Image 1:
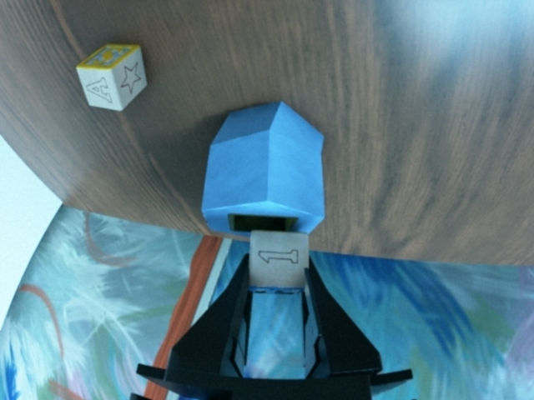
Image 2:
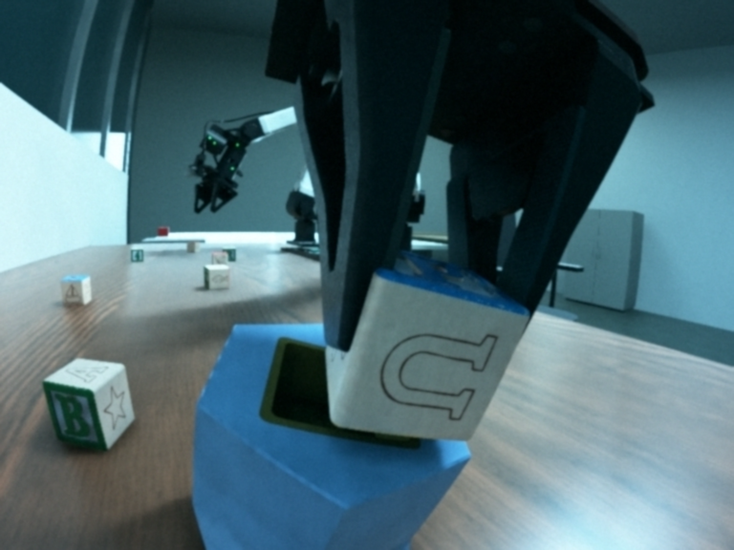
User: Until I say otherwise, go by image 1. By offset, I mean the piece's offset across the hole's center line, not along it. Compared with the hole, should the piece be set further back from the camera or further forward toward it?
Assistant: Further forward
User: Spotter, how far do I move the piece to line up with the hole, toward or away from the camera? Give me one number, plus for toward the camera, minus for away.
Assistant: +8 mm
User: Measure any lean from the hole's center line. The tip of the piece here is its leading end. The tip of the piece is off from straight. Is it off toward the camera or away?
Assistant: away
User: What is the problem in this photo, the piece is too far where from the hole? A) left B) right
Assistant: B
